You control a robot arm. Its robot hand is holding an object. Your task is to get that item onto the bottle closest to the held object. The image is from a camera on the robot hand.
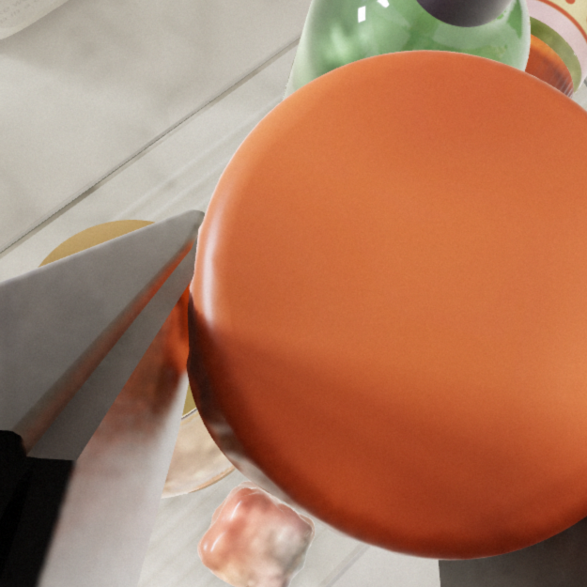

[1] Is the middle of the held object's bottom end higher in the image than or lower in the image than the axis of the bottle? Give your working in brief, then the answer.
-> Leading end at (354, 341), bottle at (131, 322)
Gap along the axis ≈ 22.2 mm
Pushed straight on, it lands at (307, 362)
Its miss has a component of 36.8 px down in the image
Scale that way ≈ 10.21 px/mm
Offset = 36.8 / 10.21 = 3.6 mm
Answer: Lower

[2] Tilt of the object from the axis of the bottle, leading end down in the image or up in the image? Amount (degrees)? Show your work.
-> Leading end at (354, 341)
20 mm back along its center line: (451, 290)
If it were straight, that would be at (447, 300)
The difference has a component of 10.6 px up in the image
At about 21.41 px/mm, that's 10.6 / 21.41 = 0.5 mm
Its tail end leans asin(0.5 / 20) = 1° that way, so its leading end points down in the image
Answer: Down, 1°

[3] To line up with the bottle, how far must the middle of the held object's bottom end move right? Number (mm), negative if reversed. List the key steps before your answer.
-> Leading end at (354, 341), bottle at (131, 322)
Gap along the axis ≈ 22.2 mm
Pushed straight on, it lands at (307, 362)
Its miss has a component of 176.6 px right
Scale that way ≈ 10.37 px/mm
Offset = 176.6 / 10.37 = 17.0 mm
Answer: -17.0
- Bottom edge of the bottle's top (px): (125, 432)
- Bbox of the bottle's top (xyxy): [17, 219, 239, 431]
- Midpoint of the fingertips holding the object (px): (322, 274)
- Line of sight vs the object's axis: 15°
